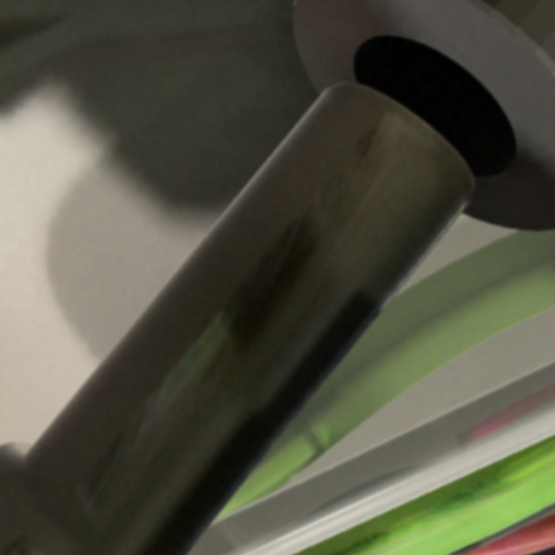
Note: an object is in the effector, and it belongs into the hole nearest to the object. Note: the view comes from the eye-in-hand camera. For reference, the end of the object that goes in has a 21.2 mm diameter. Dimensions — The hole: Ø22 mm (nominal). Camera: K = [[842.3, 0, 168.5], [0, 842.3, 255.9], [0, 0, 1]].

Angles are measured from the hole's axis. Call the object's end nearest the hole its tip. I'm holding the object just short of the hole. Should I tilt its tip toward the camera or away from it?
Away from the camera.

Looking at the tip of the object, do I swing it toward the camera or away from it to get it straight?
Away
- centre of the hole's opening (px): (430, 109)
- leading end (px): (404, 136)
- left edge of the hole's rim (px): (356, 49)
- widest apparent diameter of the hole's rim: 193 px
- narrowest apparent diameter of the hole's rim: 96 px
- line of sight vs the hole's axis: 61.8°
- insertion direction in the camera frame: [0.66, -0.73, 0.17]
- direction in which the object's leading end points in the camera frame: [0.63, -0.78, -0.02]
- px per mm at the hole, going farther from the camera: 4.3
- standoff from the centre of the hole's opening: 4.5 mm
